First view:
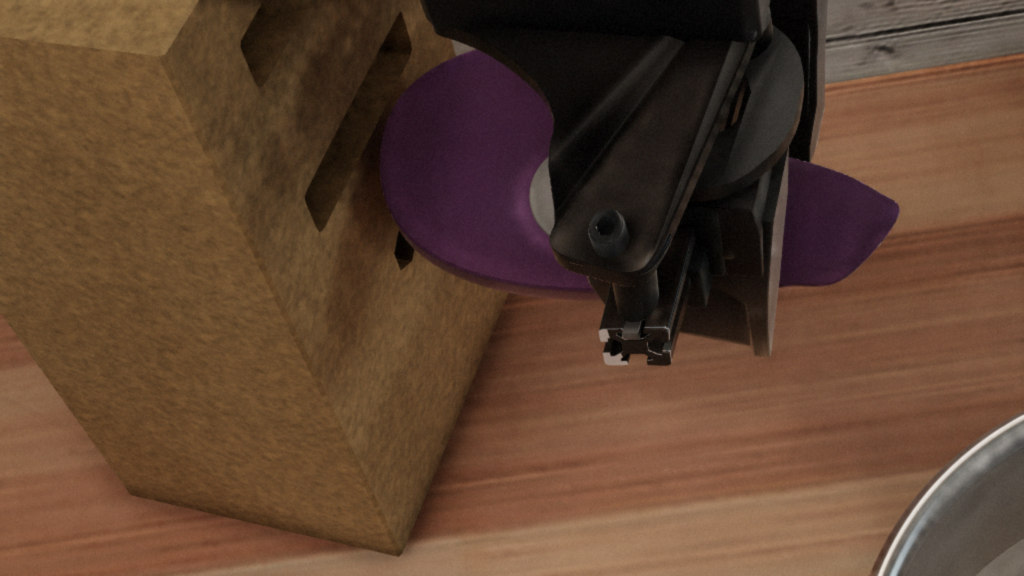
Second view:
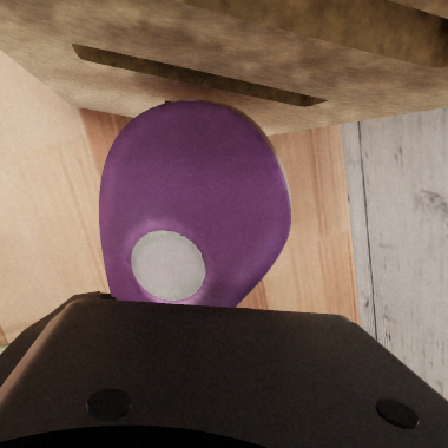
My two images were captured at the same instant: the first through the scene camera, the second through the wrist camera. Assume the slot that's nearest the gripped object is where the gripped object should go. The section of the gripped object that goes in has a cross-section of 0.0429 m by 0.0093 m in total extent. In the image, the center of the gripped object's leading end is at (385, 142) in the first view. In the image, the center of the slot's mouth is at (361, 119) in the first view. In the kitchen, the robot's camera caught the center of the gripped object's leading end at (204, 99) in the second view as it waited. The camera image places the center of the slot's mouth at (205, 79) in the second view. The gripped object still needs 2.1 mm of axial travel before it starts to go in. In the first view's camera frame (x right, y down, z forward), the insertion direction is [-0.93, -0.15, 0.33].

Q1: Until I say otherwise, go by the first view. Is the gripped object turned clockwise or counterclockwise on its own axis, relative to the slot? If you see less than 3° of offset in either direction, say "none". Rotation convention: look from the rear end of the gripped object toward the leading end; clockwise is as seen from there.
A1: counterclockwise

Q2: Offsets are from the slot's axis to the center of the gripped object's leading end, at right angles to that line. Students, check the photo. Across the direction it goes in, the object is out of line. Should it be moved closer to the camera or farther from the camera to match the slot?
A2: Closer

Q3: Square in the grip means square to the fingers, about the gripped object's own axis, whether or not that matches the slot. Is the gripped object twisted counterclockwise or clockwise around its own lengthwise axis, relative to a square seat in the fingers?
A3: counterclockwise

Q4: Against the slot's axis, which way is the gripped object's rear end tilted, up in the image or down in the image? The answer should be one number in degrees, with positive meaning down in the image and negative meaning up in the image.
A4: +3

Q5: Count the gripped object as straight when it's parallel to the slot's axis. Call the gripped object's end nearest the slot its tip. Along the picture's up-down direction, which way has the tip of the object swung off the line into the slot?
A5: Upward

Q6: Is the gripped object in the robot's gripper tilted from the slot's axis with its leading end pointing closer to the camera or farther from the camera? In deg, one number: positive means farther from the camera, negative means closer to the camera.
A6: -11

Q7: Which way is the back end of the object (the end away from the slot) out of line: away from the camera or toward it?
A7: Away from the camera
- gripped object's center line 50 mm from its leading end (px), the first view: (669, 194)
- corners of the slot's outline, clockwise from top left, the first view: (400, 8), (413, 50), (320, 236), (302, 196)
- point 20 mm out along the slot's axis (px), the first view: (470, 133)
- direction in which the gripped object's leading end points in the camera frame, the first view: [-0.97, -0.19, 0.14]
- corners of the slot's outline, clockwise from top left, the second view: (69, 41), (330, 100), (304, 107), (79, 59)
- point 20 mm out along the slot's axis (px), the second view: (188, 192)
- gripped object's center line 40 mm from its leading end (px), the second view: (187, 277)
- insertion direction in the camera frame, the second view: [0.16, -0.96, -0.23]
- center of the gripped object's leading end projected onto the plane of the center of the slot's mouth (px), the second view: (205, 88)
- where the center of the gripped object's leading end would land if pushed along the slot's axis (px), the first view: (374, 140)

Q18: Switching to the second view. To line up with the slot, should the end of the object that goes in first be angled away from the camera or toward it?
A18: away

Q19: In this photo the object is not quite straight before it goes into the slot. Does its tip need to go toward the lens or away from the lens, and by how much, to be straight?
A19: Away from the lens, 10°

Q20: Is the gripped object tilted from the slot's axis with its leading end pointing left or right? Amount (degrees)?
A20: left, 3°
